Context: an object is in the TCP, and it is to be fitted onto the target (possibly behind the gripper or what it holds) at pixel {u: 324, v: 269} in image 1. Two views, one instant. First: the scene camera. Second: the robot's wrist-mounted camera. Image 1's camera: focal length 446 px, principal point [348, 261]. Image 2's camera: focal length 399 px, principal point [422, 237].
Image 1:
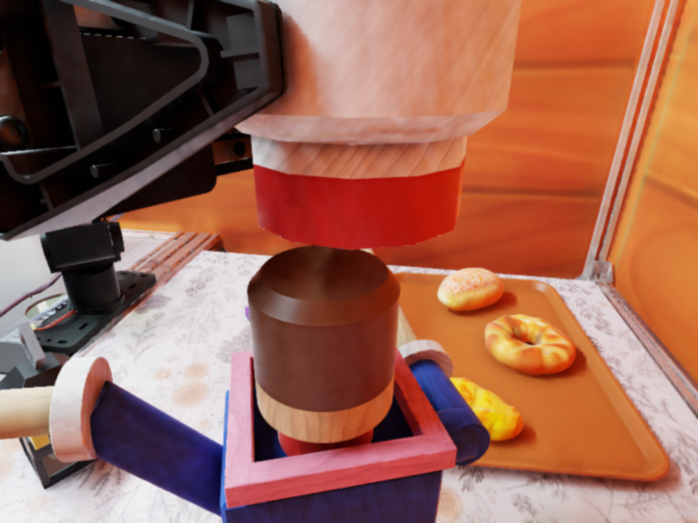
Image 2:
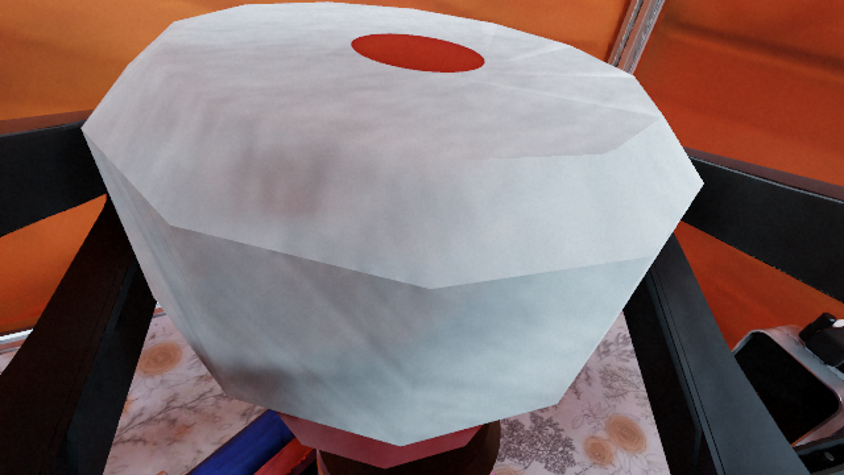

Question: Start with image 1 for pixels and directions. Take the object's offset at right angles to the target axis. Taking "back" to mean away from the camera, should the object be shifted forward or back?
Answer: forward
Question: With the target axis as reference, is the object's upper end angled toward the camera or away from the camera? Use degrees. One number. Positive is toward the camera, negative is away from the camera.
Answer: -1
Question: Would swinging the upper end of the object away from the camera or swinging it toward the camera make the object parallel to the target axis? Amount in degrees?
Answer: 1° toward
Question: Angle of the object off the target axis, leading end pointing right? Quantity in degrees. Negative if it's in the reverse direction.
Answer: 1
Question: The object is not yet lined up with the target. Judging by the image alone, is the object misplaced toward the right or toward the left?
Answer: Toward the right
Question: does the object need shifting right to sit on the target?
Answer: no
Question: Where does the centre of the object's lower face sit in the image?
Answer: [357, 212]
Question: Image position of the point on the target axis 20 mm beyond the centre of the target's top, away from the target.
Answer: [323, 205]
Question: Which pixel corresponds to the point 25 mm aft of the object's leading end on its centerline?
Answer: [357, 121]
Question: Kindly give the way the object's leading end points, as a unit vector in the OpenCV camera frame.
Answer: [0.00, 0.92, 0.40]
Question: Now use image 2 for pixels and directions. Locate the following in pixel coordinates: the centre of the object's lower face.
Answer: [388, 332]
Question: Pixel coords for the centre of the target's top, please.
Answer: [412, 400]
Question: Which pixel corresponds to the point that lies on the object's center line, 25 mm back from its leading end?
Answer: [397, 248]
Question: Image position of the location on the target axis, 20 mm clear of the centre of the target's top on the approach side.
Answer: [423, 349]
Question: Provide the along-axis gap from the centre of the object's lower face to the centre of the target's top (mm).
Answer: 17.3
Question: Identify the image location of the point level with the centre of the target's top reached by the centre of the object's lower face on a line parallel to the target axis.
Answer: [382, 376]
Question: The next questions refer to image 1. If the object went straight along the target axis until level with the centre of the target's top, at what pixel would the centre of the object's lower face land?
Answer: [355, 266]
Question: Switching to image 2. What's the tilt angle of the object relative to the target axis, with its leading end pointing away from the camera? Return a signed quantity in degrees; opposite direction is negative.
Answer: 1
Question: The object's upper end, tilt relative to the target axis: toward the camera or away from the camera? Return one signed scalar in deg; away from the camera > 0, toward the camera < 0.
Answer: -1
